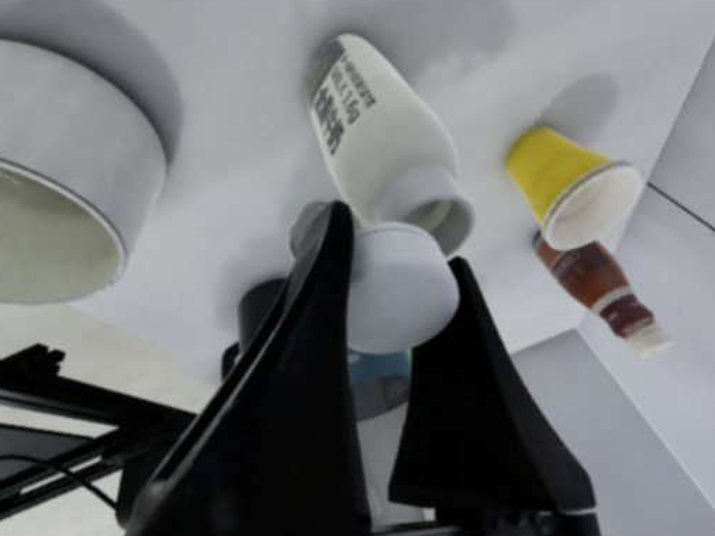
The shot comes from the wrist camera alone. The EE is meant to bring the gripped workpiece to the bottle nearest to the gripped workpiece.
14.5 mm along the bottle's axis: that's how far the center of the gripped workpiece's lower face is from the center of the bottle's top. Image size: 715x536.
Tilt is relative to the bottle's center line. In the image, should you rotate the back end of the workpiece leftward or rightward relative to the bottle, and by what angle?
Rightward, 2°

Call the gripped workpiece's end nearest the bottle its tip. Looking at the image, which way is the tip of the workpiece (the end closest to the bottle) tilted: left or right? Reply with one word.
right

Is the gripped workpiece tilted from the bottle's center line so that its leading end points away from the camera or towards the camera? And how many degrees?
Away, 10°

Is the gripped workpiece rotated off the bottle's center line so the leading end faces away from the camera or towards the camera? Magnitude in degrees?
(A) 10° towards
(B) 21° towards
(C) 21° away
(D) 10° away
D

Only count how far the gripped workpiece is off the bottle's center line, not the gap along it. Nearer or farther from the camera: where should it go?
farther
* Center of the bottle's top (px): (432, 234)
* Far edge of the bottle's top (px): (441, 260)
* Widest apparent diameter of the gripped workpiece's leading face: 122 px
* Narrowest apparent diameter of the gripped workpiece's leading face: 92 px
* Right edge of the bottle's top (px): (475, 214)
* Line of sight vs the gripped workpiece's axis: 42°
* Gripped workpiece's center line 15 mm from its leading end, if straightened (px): (398, 312)
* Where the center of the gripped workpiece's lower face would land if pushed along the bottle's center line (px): (373, 244)
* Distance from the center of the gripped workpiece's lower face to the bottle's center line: 22.4 mm
